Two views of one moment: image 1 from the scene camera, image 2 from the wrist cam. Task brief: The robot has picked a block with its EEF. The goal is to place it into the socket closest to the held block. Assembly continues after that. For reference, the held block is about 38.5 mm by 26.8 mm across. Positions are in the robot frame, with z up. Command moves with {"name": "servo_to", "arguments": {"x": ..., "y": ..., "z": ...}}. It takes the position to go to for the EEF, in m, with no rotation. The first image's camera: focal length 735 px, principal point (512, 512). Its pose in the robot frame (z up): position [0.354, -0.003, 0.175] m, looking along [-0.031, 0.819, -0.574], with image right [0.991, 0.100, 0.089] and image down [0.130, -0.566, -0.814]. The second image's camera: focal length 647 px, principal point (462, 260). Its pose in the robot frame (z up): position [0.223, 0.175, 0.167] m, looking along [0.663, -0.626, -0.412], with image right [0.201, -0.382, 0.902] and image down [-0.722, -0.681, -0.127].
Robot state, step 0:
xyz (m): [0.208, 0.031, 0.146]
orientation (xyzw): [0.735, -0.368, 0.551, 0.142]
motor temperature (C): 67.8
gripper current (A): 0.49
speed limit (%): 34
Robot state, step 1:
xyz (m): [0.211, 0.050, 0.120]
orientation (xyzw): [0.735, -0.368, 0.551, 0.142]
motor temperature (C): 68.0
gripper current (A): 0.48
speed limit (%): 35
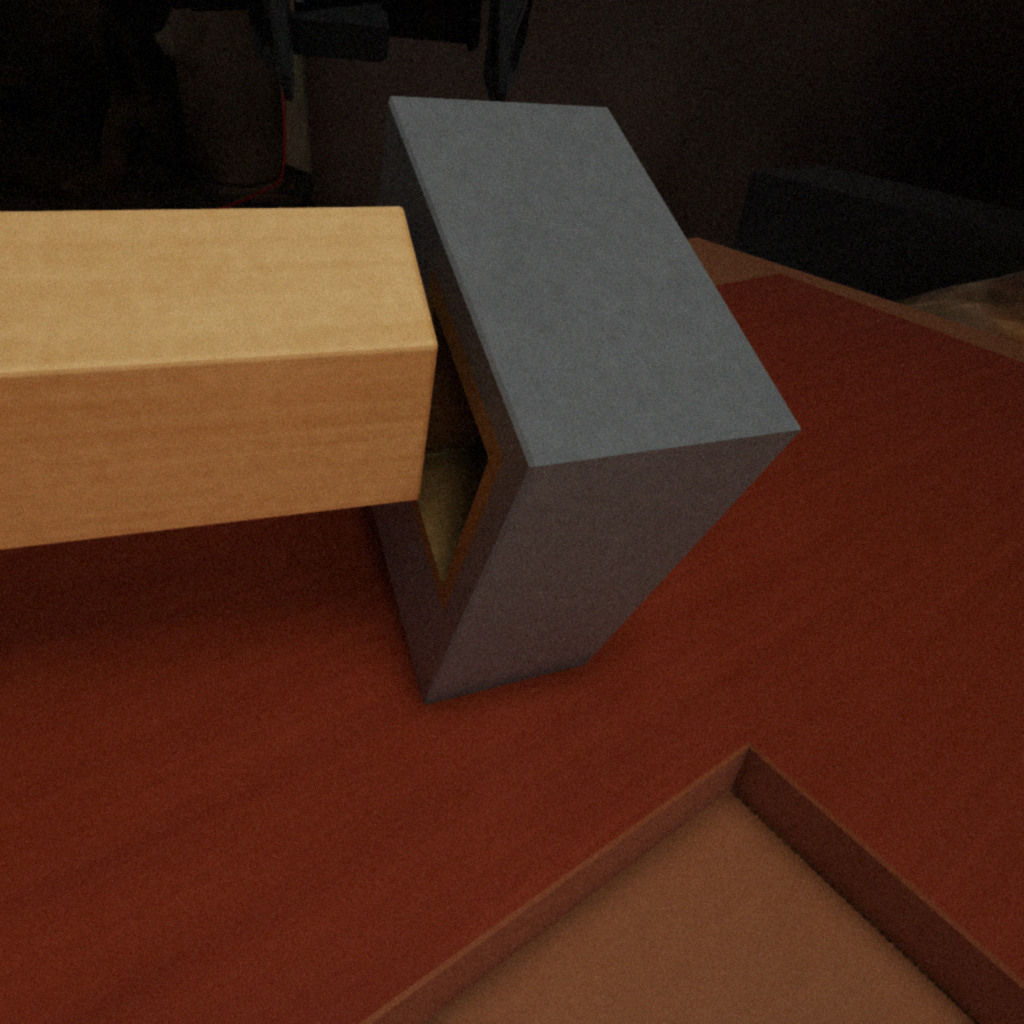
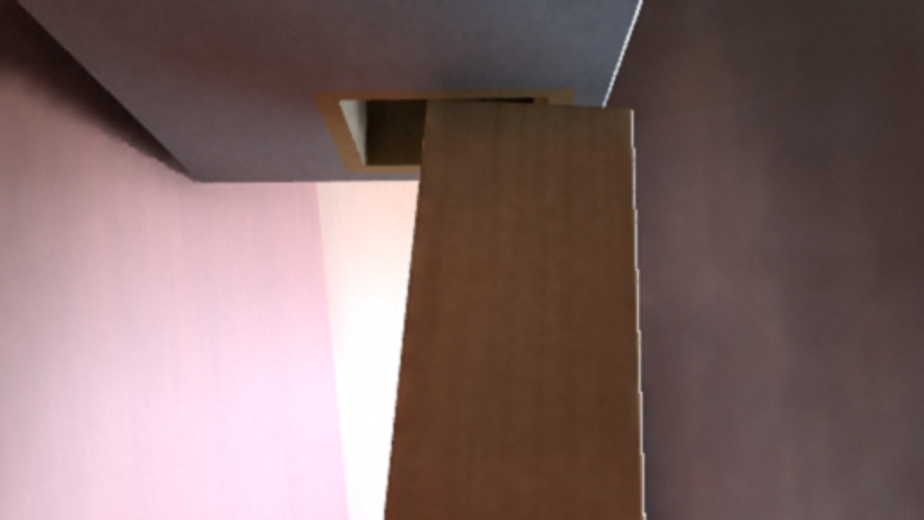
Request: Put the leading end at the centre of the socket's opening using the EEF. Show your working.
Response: Now at [0.211, 0.050, 0.120]
Move by [0.004, 0.003, -0.018]
x: 0.211 + 0.004 = 0.215
y: 0.050 + 0.003 = 0.053
z: 0.120 - 0.018 = 0.102
=> {"name": "servo_to", "arguments": {"x": 0.215, "y": 0.053, "z": 0.102}}
